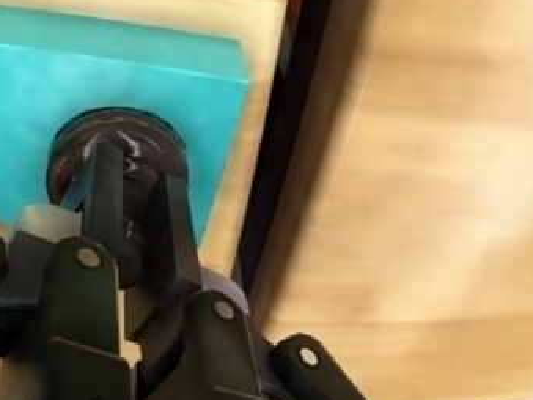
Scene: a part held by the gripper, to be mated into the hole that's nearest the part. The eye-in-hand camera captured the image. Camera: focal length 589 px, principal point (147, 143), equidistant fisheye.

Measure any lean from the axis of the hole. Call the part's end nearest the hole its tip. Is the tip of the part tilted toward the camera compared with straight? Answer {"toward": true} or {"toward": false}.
{"toward": false}
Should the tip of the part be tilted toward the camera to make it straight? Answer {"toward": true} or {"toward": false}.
{"toward": true}
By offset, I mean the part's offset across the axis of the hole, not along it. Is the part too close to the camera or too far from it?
Too close
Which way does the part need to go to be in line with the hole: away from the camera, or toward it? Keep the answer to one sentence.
It needs to go away from the camera.
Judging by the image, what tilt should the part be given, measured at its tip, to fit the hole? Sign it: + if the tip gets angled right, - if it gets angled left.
2°
